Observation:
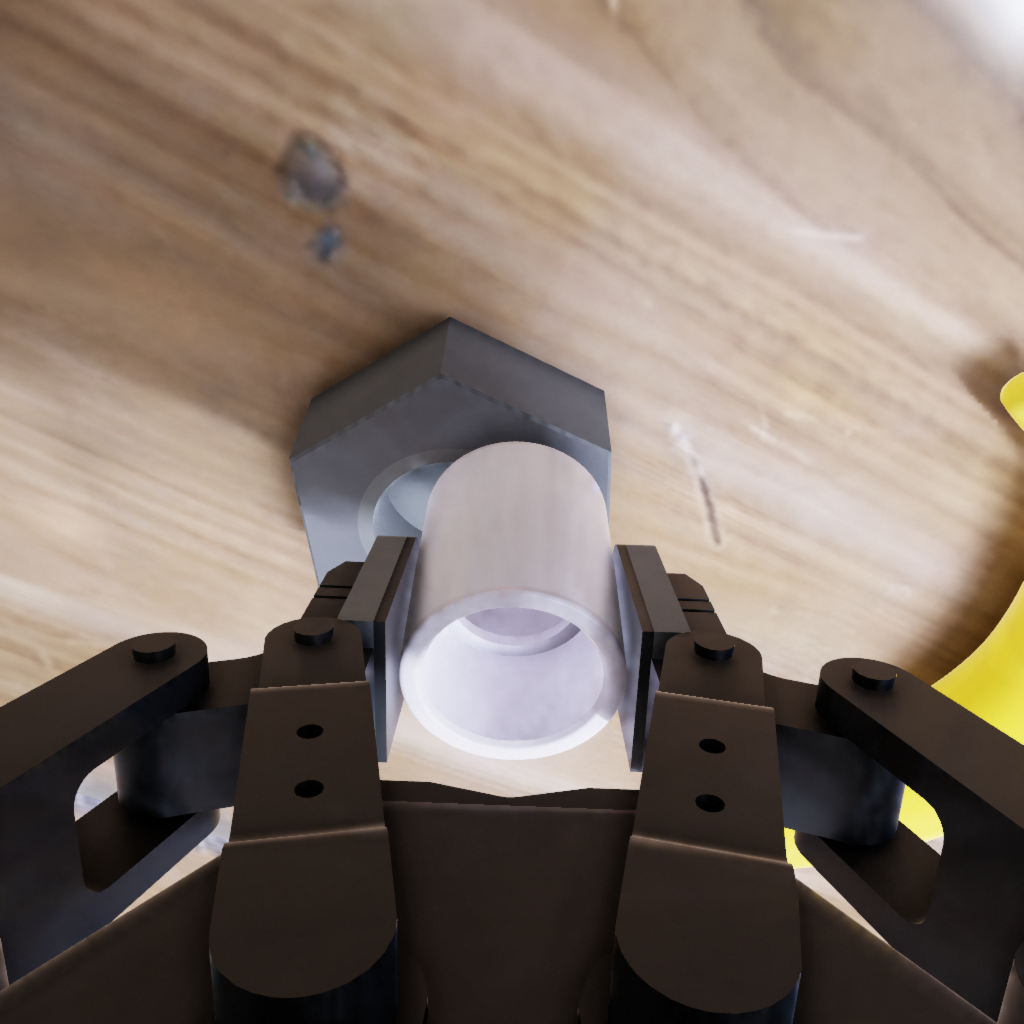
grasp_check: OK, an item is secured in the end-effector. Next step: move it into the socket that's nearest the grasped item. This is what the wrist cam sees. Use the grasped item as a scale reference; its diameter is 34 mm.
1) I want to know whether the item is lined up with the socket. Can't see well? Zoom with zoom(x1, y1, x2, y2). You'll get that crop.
zoom(260, 310, 850, 900)
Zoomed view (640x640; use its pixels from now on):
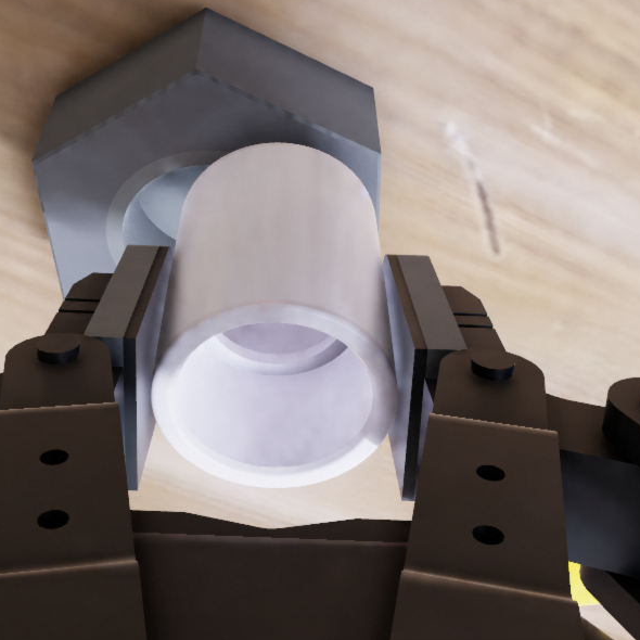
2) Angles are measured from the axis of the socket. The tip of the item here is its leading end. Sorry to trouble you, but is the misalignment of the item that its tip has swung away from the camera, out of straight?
Yes
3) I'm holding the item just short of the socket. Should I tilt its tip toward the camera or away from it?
Toward the camera.
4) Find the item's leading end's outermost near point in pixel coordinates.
[286, 141]
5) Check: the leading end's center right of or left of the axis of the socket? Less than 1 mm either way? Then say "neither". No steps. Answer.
right
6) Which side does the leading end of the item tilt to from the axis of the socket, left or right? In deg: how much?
0 degrees
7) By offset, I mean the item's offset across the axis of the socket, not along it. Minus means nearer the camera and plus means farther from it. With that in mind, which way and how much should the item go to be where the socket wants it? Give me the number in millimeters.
+15.2 mm
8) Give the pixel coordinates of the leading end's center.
[278, 227]
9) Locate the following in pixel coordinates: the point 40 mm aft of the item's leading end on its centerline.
[274, 385]
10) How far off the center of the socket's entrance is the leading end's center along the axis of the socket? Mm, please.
14.0 mm
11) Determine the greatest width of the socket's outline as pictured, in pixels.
181 px
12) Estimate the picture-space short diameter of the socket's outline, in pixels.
139 px
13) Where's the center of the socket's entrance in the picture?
[212, 239]
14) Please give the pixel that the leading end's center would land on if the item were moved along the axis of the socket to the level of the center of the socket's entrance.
[279, 180]
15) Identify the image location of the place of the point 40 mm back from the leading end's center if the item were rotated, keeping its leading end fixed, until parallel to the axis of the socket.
[273, 402]
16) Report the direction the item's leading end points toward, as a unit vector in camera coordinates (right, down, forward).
[0.02, -0.54, 0.84]
